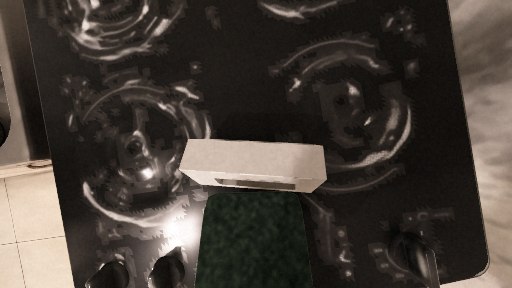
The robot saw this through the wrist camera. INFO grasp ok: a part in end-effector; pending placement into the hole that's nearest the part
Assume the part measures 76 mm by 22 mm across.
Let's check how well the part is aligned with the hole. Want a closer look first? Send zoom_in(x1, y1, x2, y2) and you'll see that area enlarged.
zoom_in(180, 108, 360, 288)
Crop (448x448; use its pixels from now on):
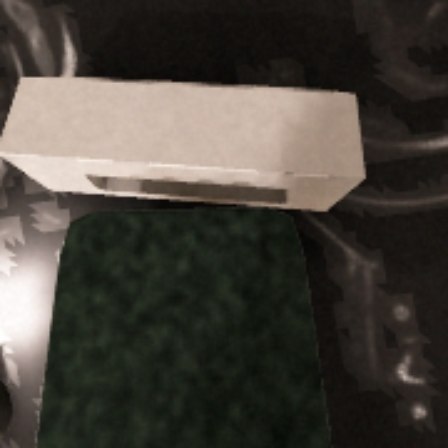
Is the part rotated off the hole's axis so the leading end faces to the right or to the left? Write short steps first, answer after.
Leading end at (181, 213)
50 mm back along its center line: (183, 392)
If it were straight, that would be at (165, 391)
The difference has a component of 18.3 px to the right
At about 3.5 px/mm, that's 18.3 / 3.5 = 5.2 mm
Its rear end leans asin(5.2 / 50) = 6° that way, so its leading end points to the left
Answer: left
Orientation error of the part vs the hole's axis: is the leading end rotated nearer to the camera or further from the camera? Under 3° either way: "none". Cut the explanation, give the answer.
none
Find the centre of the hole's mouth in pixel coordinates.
(189, 190)
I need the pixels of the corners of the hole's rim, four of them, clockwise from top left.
(83, 174), (298, 189), (287, 204), (98, 190)
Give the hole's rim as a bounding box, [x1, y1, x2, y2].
[83, 174, 298, 204]
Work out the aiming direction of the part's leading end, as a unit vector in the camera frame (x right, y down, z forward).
[-0.02, -0.88, 0.48]
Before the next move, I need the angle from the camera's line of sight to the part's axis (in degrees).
78°
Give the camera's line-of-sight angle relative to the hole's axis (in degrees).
76°
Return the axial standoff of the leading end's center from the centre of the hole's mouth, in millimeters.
11.0 mm
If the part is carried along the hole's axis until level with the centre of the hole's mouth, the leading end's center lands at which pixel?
(184, 181)
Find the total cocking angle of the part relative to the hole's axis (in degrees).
6°
